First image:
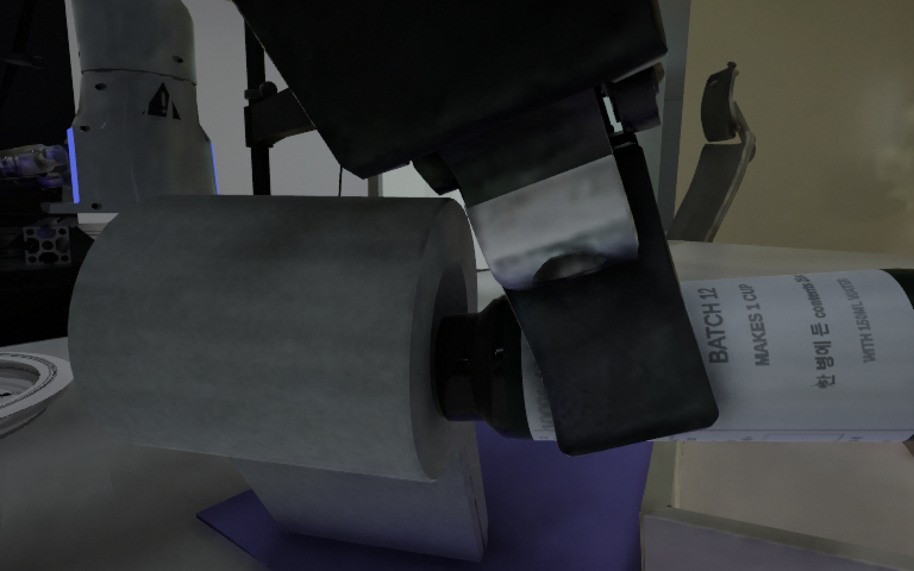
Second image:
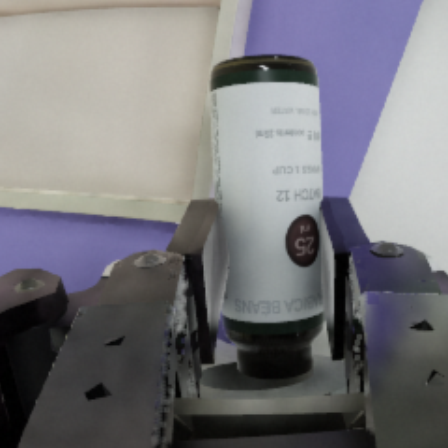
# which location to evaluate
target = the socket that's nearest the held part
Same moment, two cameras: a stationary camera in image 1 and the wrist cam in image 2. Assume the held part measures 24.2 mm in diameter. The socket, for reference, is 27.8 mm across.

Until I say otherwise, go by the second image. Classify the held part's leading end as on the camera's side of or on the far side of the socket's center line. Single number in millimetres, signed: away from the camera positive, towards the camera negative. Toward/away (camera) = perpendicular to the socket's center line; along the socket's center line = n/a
3.1
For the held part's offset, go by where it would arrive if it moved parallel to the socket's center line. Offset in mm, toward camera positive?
-3.1 mm
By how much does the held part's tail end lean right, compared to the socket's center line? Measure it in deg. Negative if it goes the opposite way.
0
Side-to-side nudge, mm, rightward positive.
-5.2 mm
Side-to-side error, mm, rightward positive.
5.2 mm
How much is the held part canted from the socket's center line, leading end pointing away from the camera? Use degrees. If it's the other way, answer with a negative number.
7
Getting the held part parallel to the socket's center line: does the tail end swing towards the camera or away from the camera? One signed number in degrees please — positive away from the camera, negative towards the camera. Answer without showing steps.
7
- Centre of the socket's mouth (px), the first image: [451, 337]
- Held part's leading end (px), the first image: [450, 367]
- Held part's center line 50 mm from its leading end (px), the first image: [774, 357]
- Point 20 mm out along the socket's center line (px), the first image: [565, 345]
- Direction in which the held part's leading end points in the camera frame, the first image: [-0.96, 0.07, 0.26]
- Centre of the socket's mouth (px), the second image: [253, 373]
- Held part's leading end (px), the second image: [275, 365]
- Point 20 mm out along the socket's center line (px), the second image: [249, 289]
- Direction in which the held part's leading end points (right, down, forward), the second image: [0.04, 0.97, 0.25]
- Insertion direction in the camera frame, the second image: [0.04, 0.99, 0.13]
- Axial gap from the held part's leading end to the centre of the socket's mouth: 1.1 mm
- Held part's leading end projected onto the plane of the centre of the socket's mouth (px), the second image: [275, 369]
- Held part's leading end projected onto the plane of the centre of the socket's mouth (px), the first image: [444, 366]
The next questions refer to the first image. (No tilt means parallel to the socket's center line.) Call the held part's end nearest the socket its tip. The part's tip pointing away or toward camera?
away
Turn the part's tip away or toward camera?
toward
